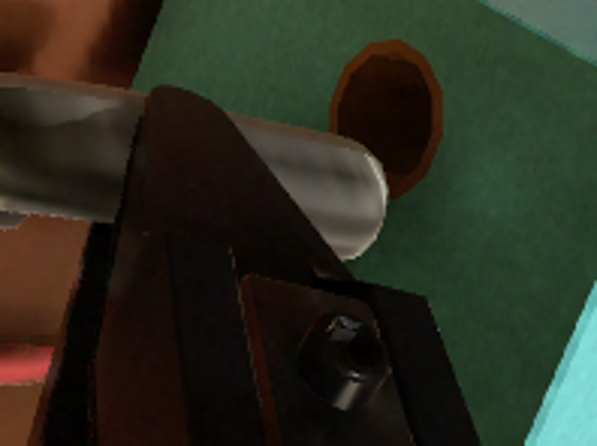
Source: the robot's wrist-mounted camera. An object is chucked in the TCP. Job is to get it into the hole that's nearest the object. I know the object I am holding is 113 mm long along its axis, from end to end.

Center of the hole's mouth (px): [383, 118]
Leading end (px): [364, 204]
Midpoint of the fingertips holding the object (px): [155, 128]
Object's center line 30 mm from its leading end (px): [99, 151]
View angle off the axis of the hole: 44.2°
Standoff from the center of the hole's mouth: 8 mm
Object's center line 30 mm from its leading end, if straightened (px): [125, 184]
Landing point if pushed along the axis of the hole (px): [419, 209]
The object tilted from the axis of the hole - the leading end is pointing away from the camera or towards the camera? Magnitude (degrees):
Towards, 12.0°
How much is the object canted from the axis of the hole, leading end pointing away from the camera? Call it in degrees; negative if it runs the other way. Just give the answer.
-12.0
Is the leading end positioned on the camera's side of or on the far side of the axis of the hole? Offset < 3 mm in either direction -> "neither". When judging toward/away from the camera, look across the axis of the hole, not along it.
Camera's side
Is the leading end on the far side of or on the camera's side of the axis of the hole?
Camera's side
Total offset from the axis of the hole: 11 mm
